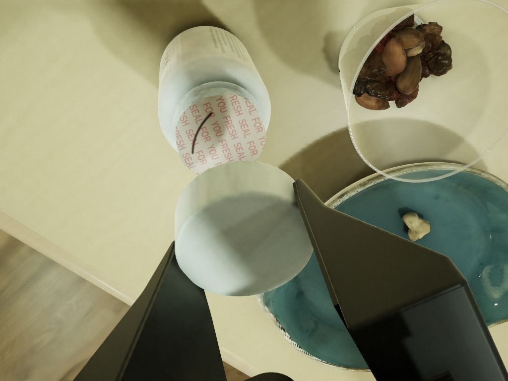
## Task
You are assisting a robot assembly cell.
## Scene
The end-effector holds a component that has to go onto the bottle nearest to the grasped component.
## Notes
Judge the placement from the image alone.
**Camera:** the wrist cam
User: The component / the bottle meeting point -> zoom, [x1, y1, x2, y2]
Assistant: [130, 10, 410, 290]
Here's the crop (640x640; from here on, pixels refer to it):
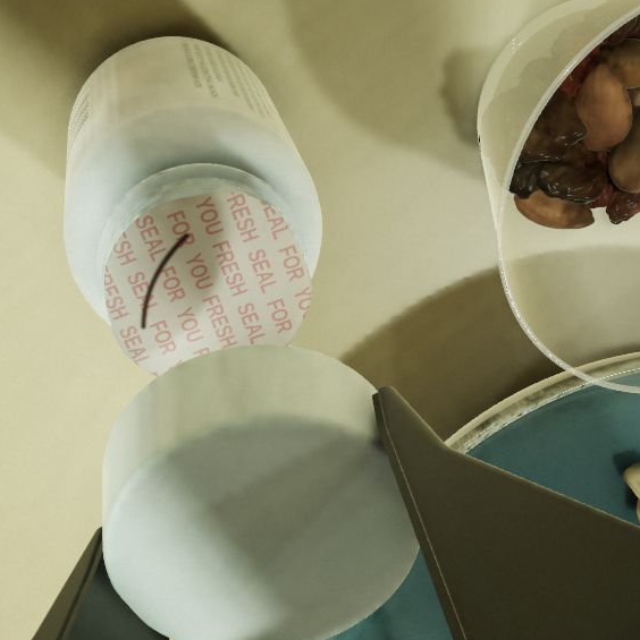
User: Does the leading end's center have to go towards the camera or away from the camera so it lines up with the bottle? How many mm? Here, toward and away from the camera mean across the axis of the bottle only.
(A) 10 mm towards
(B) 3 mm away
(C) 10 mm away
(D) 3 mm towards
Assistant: A
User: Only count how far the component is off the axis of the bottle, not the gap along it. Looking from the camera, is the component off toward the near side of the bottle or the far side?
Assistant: Far side
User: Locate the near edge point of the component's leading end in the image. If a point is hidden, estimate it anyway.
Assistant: (225, 346)
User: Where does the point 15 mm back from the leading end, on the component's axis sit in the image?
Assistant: (264, 537)
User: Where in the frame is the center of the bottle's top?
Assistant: (211, 295)
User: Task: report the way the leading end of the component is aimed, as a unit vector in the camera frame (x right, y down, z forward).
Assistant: [-0.12, -0.58, 0.80]
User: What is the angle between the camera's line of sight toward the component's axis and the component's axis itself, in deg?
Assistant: 39°
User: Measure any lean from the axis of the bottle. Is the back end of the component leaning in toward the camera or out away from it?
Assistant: away
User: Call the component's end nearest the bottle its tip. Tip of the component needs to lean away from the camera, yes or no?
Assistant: Yes
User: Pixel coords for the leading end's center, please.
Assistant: (253, 469)
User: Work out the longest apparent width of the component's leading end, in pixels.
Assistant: 298 px
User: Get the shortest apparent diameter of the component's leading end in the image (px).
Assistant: 231 px
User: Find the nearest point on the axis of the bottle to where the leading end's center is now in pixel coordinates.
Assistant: (238, 415)
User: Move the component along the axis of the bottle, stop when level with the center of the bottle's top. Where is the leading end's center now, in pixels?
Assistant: (224, 343)
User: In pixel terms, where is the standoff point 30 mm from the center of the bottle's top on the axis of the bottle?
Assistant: (230, 379)
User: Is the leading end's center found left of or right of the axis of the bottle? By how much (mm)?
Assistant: 0 mm
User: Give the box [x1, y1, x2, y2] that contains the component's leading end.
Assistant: [102, 342, 399, 576]
